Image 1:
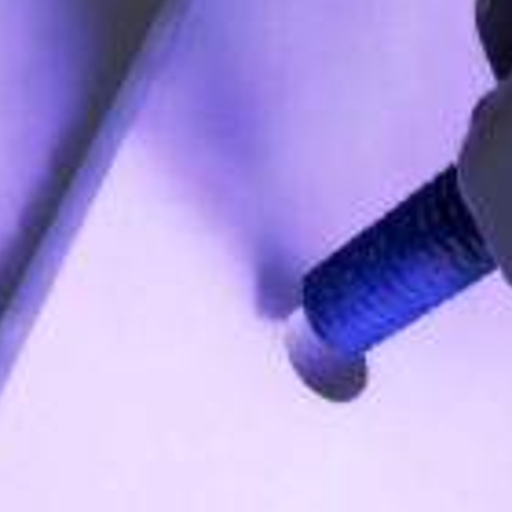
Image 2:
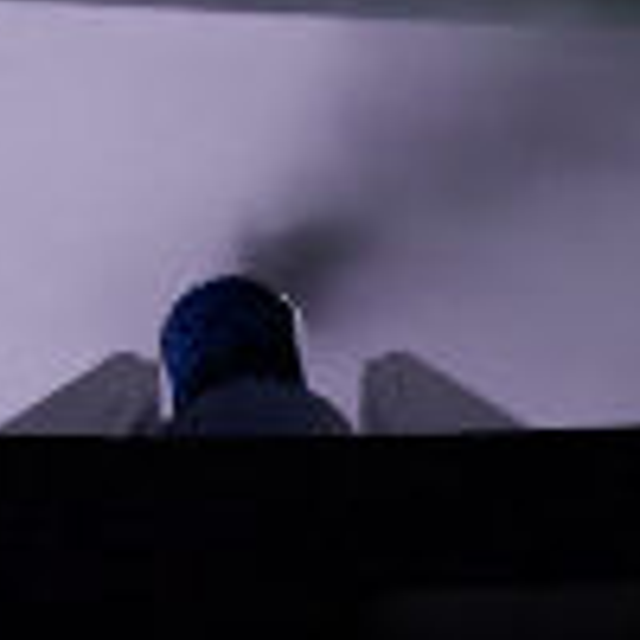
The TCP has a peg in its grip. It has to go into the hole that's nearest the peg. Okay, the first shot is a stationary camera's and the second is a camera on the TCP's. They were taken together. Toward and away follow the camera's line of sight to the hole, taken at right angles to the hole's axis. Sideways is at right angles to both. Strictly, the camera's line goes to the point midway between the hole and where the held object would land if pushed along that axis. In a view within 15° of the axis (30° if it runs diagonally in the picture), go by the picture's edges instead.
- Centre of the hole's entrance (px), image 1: (327, 353)
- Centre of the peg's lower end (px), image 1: (335, 313)
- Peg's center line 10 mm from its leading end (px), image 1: (424, 252)
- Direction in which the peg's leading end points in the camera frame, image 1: [-0.68, 0.37, 0.63]
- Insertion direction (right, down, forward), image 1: [-0.65, 0.38, 0.65]
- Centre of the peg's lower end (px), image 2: (227, 329)
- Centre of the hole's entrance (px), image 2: (233, 343)
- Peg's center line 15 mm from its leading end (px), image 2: (246, 435)
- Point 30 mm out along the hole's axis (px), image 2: (270, 549)
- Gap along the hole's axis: 5 mm
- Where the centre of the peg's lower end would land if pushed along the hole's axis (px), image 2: (222, 298)
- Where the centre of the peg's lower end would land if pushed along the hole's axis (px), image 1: (297, 341)
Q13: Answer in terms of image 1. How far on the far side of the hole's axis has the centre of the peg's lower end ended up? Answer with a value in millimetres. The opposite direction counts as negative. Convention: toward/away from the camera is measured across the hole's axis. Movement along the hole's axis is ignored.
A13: -2
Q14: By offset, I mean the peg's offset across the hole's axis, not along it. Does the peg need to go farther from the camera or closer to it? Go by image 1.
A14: Farther from the camera, by 2 mm.
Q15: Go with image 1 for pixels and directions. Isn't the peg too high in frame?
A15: Yes
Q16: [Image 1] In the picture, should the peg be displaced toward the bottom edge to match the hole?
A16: Yes
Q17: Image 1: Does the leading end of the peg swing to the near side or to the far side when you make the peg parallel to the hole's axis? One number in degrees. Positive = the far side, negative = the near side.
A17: 1.6
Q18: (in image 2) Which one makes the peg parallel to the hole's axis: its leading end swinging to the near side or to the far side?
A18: Far side
